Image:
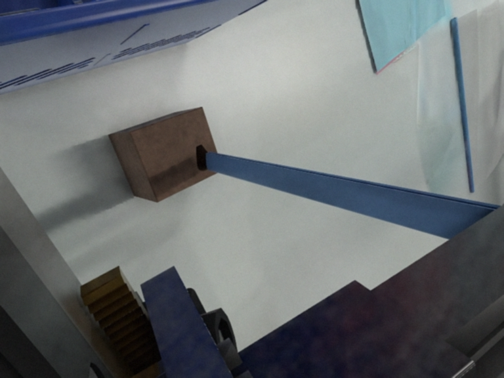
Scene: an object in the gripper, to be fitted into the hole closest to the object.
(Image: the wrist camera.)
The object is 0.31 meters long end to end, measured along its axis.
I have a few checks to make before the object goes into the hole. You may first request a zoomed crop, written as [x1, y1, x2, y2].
[170, 100, 270, 200]
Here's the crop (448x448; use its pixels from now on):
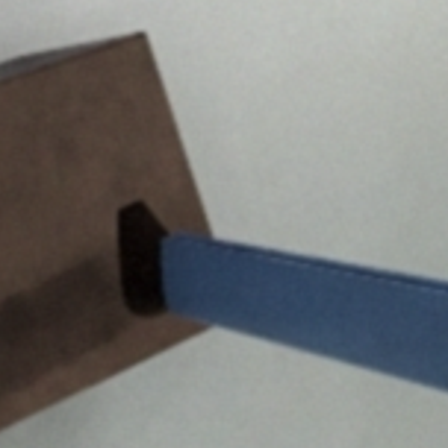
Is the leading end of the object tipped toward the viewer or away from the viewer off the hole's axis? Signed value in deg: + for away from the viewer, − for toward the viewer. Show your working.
If it were straight, the object would be seen about 32° from end-on
It's seen about 27° from end-on
Its back end leans 32 - 27 = 5° toward the viewer, so its leading end points away from the viewer
So: +5
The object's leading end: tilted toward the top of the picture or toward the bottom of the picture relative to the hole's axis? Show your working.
Leading end at (181,274)
50 mm back along its center line: (364,317)
If it were straight, that would be at (396,283)
The difference has a component of 35.3 px toward the bottom of the picture
At about 8.12 px/mm, that's 35.3 / 8.12 = 4.3 mm
Its back end leans asin(4.3 / 50) = 5° that way, so its leading end points toward the top of the picture
So: up
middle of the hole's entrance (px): (148,259)
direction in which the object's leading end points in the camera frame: [-0.55, -0.17, 0.82]
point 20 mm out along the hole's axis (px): (220,260)
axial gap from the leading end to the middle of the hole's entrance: 9.7 mm
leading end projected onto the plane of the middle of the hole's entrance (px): (148,273)
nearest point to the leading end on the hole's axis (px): (182,260)
